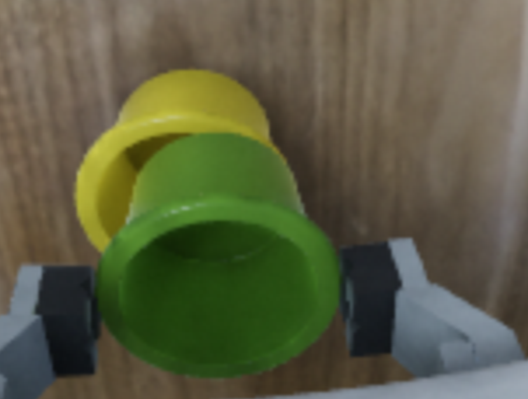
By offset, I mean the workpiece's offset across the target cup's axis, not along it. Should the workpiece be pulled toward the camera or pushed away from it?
pushed
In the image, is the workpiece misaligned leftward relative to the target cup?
No
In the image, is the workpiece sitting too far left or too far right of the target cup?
Right
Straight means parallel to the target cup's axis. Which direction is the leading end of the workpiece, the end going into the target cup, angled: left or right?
left
